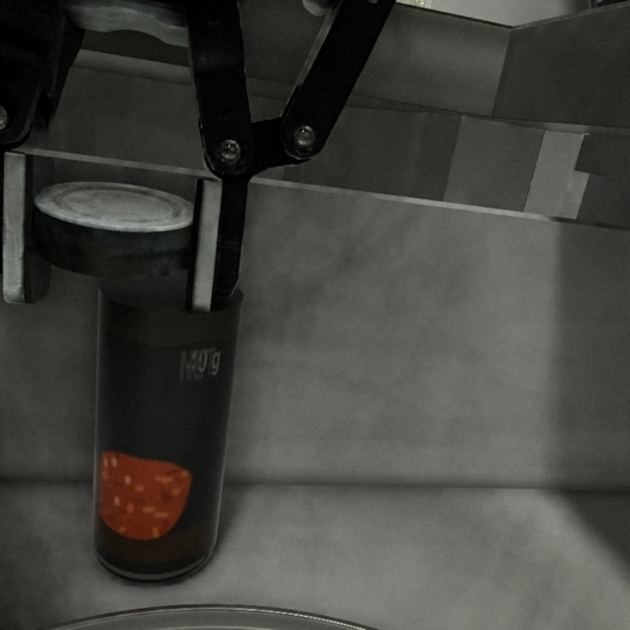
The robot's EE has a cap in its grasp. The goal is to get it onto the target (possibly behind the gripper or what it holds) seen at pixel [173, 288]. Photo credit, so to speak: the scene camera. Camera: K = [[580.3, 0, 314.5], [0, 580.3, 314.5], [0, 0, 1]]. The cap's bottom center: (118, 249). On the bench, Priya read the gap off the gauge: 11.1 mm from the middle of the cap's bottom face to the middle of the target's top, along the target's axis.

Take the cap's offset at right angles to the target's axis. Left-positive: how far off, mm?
15.3 mm
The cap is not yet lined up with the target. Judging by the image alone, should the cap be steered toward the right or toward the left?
Toward the right
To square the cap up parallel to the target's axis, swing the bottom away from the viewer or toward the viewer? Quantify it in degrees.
5 deg toward
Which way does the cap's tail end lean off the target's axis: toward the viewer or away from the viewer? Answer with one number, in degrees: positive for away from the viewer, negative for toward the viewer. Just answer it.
-5
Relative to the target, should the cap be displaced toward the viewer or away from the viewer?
Away from the viewer
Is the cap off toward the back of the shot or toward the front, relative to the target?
Toward the front
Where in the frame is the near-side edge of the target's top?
(175, 313)
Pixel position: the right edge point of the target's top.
(243, 293)
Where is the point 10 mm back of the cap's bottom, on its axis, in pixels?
(119, 213)
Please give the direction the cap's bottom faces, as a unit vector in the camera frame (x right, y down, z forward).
[-0.18, 0.90, 0.40]
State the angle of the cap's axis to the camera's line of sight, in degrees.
70
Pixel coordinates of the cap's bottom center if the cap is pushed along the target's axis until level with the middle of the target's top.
(116, 289)
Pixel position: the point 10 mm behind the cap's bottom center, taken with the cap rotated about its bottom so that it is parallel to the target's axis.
(119, 212)
